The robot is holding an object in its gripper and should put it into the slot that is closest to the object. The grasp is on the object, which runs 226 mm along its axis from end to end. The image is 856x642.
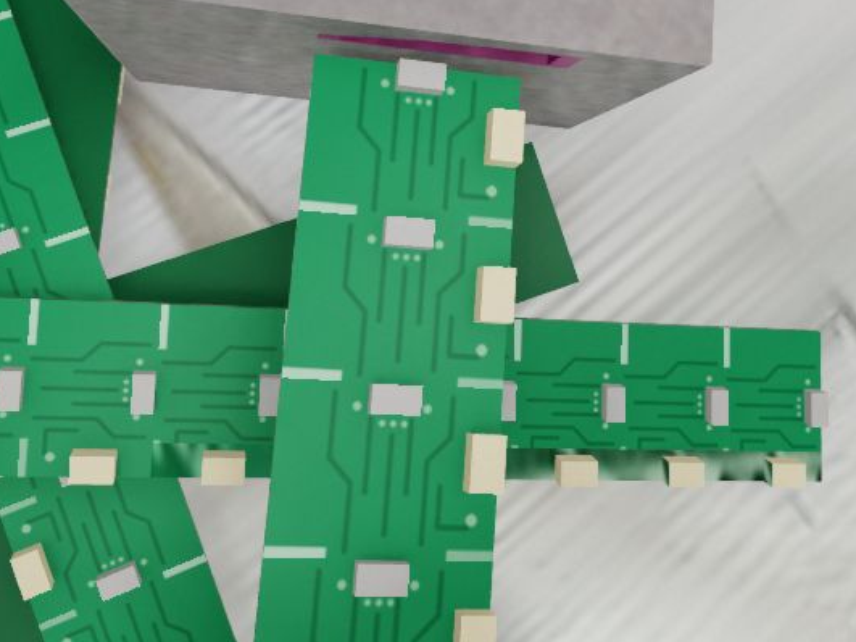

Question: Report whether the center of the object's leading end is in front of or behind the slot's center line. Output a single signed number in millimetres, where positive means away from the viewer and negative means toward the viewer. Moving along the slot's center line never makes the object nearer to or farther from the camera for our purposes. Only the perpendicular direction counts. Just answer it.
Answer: 0
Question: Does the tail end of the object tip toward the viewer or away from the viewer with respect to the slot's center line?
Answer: toward
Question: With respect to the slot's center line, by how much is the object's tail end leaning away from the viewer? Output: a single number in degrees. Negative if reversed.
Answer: -3
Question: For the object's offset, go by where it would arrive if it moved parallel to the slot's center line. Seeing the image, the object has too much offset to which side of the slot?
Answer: The left
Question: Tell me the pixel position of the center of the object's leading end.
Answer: (420, 64)
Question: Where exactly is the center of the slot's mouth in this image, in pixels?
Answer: (449, 47)
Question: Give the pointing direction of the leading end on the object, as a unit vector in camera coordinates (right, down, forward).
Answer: [0.08, -0.99, 0.15]
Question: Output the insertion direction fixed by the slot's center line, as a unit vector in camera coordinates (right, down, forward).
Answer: [0.08, -0.99, 0.10]
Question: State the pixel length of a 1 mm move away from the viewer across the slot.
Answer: 2.1
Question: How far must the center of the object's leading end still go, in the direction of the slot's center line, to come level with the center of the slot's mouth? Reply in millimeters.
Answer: 3 mm
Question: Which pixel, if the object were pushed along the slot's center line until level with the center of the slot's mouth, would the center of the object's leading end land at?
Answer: (421, 45)
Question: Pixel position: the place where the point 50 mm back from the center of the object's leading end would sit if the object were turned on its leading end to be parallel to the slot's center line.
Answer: (392, 416)
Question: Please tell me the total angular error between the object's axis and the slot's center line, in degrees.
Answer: 3°
